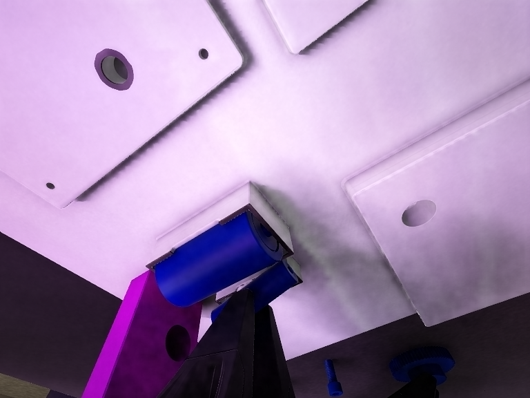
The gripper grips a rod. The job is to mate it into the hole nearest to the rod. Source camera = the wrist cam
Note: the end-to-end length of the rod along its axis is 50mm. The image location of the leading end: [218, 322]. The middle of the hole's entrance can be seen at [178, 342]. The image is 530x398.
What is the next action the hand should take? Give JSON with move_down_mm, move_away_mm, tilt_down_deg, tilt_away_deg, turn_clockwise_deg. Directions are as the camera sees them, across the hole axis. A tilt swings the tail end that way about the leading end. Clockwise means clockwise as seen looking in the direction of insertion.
{"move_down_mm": 0.5, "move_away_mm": -0.3, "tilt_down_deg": 11, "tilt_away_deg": -8, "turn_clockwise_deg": 0}

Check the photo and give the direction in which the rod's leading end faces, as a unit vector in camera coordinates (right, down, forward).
[-0.78, 0.61, 0.09]

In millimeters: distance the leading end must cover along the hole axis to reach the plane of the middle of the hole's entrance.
30.3 mm

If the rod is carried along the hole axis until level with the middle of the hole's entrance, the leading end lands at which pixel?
[178, 341]
